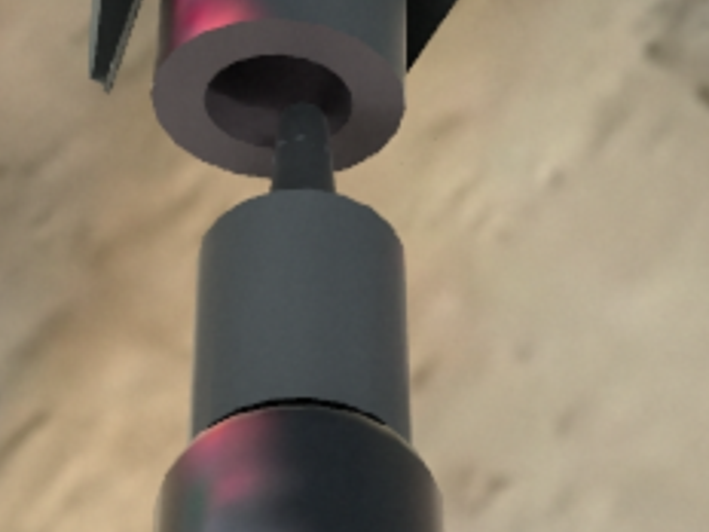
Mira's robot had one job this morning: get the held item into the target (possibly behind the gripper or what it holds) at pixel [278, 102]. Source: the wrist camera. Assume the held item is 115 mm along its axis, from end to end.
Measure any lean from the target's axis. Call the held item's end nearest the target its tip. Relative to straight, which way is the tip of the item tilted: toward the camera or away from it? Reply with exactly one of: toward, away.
away

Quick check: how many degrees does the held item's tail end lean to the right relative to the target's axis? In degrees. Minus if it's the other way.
1

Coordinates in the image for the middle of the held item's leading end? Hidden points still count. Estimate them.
[302, 117]

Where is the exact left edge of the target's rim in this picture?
[202, 99]

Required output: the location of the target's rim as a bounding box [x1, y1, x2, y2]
[204, 54, 352, 148]

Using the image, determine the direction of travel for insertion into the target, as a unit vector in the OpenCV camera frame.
[0.03, -0.82, 0.57]

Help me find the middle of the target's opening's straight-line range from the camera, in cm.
13.5 cm

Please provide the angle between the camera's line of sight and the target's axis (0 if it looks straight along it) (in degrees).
51°

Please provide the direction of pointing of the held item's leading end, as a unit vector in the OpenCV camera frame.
[0.00, -0.71, 0.70]

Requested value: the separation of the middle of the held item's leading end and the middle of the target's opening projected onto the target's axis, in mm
1.3 mm

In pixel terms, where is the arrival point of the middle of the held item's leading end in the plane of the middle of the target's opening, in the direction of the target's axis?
[303, 100]
